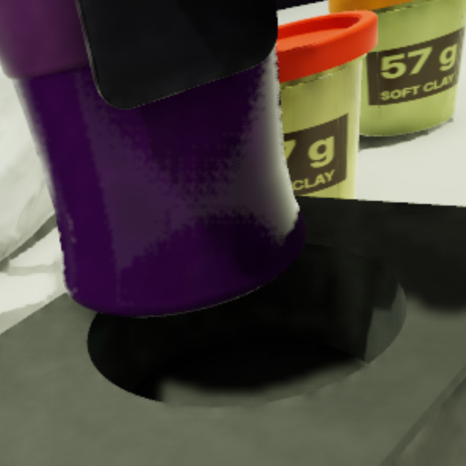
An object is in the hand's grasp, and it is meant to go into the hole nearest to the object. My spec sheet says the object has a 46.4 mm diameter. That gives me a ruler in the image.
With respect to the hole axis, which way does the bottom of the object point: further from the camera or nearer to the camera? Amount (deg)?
0 degrees
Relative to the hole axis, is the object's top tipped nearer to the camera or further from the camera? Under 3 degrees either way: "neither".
neither
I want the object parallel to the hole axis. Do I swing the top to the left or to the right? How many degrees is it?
0 degrees
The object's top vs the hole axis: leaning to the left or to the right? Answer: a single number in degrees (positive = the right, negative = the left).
0
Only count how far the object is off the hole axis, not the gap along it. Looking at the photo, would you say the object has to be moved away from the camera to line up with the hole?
No
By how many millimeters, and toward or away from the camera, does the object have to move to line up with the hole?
21 mm toward the camera.
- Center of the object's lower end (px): [178, 257]
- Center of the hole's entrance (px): [232, 310]
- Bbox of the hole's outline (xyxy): [87, 242, 406, 407]
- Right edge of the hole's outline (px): [397, 280]
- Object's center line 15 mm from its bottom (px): [164, 184]
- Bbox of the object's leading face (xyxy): [65, 208, 307, 320]
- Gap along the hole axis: 2 mm
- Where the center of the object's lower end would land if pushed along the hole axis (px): [180, 264]
